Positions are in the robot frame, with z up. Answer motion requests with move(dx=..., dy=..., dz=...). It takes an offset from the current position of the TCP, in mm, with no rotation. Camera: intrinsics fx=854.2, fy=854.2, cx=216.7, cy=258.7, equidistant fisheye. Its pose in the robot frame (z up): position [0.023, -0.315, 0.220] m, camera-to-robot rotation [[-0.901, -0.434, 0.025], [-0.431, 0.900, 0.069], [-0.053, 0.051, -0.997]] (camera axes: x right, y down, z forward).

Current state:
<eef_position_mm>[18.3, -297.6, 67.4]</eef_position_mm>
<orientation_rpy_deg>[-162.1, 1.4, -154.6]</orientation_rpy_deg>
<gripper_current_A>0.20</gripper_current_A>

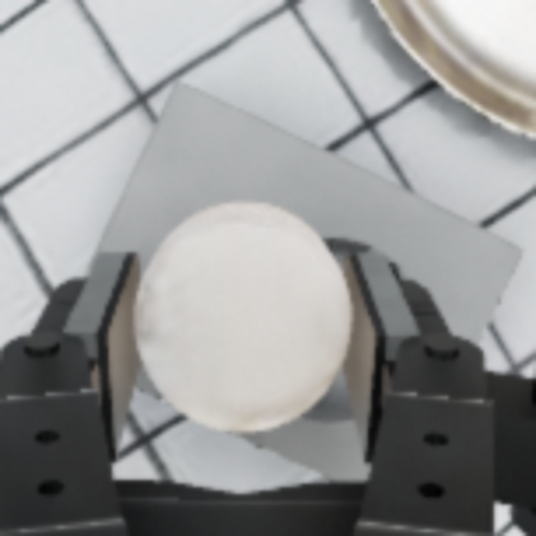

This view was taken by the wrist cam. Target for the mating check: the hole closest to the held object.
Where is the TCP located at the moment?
[18.3, -297.6, 67.4]
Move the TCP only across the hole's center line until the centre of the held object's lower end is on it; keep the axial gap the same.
move(dx=-22.5, dy=0.4, dz=0.0)
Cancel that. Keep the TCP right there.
move(dx=0.0, dy=0.0, dz=0.0)
